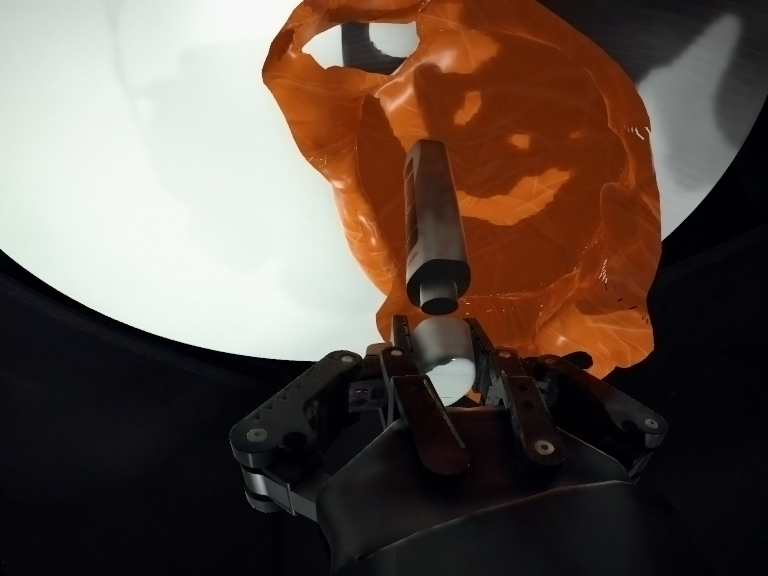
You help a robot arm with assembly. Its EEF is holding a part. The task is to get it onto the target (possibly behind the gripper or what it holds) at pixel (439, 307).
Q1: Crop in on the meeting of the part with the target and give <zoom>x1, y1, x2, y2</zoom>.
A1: <zoom>360, 280, 500, 420</zoom>
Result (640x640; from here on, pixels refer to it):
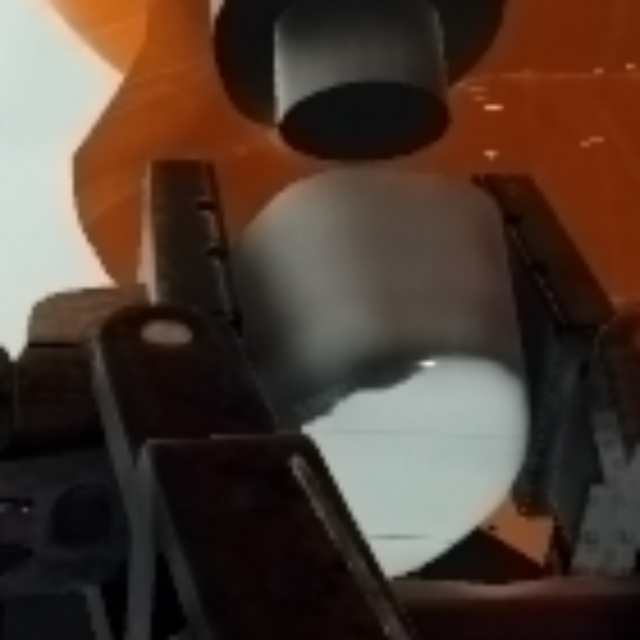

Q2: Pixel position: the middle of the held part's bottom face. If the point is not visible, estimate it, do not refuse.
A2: [349, 310]

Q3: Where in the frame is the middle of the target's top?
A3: [364, 125]

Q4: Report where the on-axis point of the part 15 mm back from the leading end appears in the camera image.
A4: [361, 434]

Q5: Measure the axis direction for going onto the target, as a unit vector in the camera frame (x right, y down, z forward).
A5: [0.02, -0.85, 0.53]

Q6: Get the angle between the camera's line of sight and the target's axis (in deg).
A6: 62°

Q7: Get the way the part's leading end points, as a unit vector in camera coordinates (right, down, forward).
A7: [0.02, -0.70, 0.71]

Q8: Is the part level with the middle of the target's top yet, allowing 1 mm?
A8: no

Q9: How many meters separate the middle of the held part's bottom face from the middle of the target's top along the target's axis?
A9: 0.017 m

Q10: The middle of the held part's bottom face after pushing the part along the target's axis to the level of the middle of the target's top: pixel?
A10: [341, 162]

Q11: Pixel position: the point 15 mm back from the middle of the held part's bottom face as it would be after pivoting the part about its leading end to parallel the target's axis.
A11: [356, 448]

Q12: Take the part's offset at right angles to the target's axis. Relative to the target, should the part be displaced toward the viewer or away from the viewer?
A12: Toward the viewer

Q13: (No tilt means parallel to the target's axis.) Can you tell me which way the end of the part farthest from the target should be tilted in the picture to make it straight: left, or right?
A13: Left

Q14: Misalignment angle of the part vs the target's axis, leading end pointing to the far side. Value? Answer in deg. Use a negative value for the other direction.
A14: 13
